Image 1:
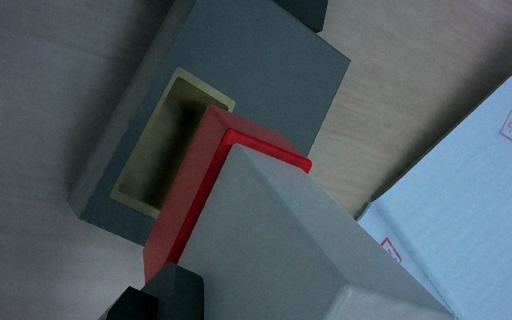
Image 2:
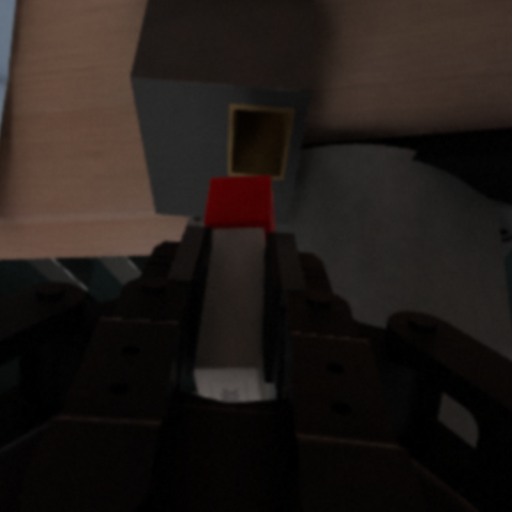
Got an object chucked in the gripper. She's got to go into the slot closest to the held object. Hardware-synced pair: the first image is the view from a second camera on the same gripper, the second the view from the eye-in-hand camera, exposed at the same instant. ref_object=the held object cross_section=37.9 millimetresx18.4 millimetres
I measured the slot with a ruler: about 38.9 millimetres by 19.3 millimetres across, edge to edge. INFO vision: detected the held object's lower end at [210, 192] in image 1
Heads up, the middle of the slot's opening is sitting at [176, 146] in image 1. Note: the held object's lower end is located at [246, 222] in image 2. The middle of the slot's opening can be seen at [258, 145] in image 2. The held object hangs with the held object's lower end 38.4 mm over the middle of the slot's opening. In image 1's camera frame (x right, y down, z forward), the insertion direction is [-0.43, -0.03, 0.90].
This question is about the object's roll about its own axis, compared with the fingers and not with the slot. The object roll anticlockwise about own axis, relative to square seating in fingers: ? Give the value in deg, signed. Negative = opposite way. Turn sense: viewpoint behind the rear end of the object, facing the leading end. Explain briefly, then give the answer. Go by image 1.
Across its leading end, its midline runs from [178, 262] to [245, 118]
Square in the fingers, that would run from [166, 258] to [256, 123]
So it's rolled about 9° anticlockwise
Answer: 9
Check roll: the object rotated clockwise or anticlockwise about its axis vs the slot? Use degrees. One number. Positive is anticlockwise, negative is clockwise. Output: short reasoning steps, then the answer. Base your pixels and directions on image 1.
Across its leading end, its midline runs from [178, 262] to [245, 118]
Matched to the slot, that would run from [167, 258] to [255, 123]
So it's rolled about 8° anticlockwise
Answer: 8
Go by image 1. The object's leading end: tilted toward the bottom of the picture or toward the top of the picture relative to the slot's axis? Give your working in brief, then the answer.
Leading end at [210, 192]
30 mm back along its center line: [241, 260]
If it were straight, that would be at [271, 209]
The difference has a component of 54.9 px toward the bottom of the picture
At about 5.88 px/mm, that's 54.9 / 5.88 = 9.3 mm
Its rear end leans asin(9.3 / 30) = 18° that way, so its leading end points toward the top of the picture
Answer: Up
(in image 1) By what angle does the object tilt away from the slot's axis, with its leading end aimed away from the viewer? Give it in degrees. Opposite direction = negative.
7
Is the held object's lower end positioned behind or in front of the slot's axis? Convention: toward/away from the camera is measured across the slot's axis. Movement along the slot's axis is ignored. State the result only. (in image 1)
In front
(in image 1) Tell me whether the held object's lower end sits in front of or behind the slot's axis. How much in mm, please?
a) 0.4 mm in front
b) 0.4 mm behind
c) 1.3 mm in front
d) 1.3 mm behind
c
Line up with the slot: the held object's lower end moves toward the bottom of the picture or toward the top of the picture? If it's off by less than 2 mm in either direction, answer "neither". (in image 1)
Up
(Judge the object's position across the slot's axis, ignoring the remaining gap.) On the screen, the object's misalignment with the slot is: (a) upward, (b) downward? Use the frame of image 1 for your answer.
(b) downward
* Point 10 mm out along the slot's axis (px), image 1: [185, 147]
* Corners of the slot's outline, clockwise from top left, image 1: [177, 75], [229, 107], [174, 217], [116, 190]
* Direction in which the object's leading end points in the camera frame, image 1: [-0.26, -0.32, 0.91]
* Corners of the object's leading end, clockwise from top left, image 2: [210, 176], [271, 173], [278, 264], [224, 265]
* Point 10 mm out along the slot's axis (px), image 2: [256, 168]
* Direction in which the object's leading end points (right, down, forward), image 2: [0.07, -0.63, 0.78]
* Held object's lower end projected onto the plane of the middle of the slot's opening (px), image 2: [253, 127]
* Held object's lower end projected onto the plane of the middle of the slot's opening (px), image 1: [166, 180]
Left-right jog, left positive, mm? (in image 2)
-2.2 mm
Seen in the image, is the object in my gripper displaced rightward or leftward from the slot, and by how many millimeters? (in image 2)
Leftward, 2.2 mm
